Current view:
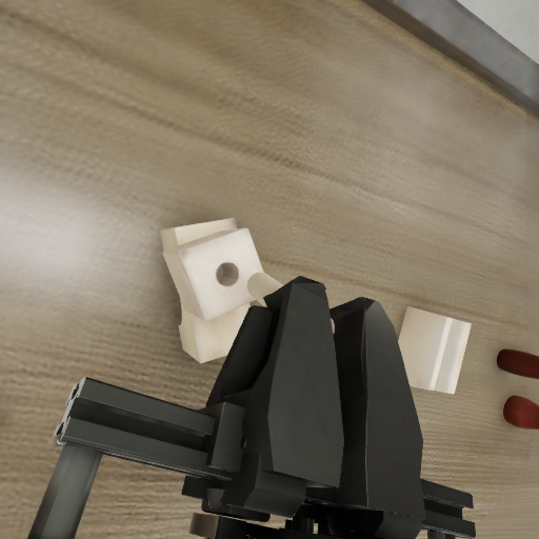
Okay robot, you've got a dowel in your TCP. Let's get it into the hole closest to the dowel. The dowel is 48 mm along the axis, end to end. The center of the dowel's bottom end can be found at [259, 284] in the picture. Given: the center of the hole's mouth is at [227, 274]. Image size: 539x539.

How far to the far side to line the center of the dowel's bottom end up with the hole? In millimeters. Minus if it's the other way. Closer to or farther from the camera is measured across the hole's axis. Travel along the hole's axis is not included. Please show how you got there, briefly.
Leading end at [259, 284], hole at [227, 274]
Gap along the axis ≈ 19.8 mm
Pushed straight in, it lands at [237, 280]
Its miss has a component of 10.7 px to the far side
Scale that way ≈ 2.36 px/mm
Offset = 10.7 / 2.36 = 4.5 mm
Final answer: -4.5

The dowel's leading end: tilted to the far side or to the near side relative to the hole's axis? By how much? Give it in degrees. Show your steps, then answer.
Leading end at [259, 284]
10 mm back along its center line: [268, 291]
If it were straight, that would be at [271, 286]
The difference has a component of 2.0 px to the near side
At about 2.67 px/mm, that's 2.0 / 2.67 = 0.7 mm
Its rear end leans asin(0.7 / 10) = 4° that way, so its leading end points to the far side
Final answer: Far side, 4°
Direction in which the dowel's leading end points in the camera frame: [-0.34, -0.22, 0.91]
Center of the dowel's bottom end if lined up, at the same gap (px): [248, 277]
